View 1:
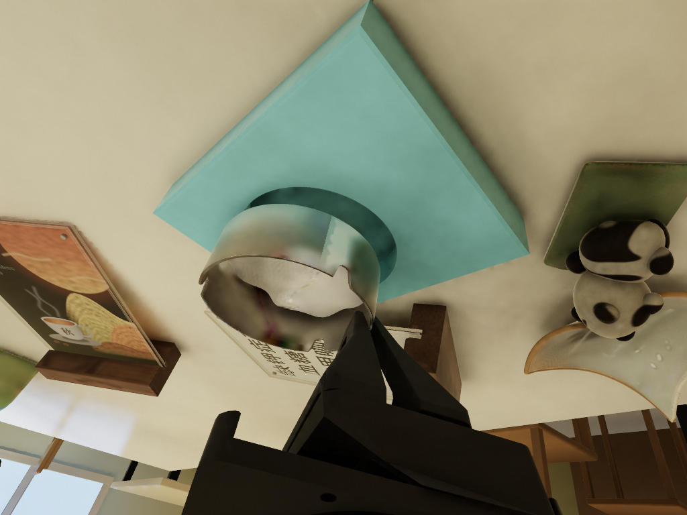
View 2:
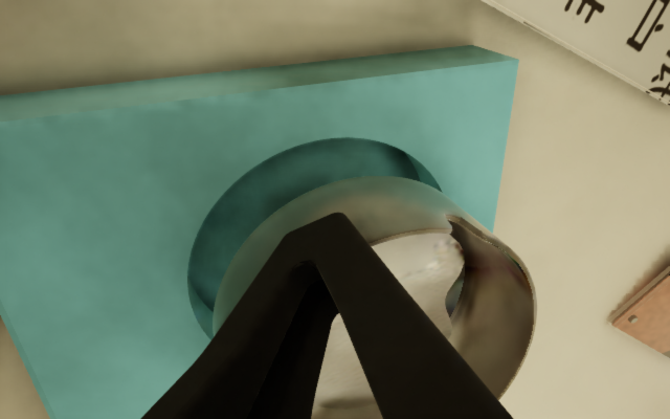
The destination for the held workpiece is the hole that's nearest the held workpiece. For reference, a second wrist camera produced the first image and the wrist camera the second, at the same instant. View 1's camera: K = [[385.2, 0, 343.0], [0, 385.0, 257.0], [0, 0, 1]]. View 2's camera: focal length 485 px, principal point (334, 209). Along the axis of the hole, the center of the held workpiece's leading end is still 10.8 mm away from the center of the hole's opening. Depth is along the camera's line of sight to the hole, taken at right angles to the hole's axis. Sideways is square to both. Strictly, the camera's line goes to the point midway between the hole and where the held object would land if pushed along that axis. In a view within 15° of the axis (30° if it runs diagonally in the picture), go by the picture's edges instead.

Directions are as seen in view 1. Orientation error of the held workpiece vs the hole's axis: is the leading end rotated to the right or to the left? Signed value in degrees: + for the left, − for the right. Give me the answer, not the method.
0
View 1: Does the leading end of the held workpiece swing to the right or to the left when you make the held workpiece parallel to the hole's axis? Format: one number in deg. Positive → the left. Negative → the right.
0
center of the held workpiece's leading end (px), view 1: (301, 261)
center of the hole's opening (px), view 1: (317, 248)
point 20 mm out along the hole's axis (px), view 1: (308, 279)
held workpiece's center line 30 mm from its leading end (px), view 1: (285, 311)
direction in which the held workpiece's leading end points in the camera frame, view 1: [0.17, -0.77, 0.62]
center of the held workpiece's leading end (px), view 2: (352, 299)
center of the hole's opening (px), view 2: (329, 267)
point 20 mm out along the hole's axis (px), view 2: (352, 308)
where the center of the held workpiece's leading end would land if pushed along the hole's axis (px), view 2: (340, 278)
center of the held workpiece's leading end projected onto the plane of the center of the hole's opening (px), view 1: (305, 245)
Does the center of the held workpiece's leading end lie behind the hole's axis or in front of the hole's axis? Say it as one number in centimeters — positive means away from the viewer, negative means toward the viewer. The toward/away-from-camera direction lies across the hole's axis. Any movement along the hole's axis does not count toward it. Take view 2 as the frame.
0.60
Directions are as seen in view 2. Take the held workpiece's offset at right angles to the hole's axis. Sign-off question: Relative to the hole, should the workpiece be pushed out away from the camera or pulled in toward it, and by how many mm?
In toward the camera, 6.0 mm
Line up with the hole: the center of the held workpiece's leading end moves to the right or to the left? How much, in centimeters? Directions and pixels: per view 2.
left, 0.13 cm
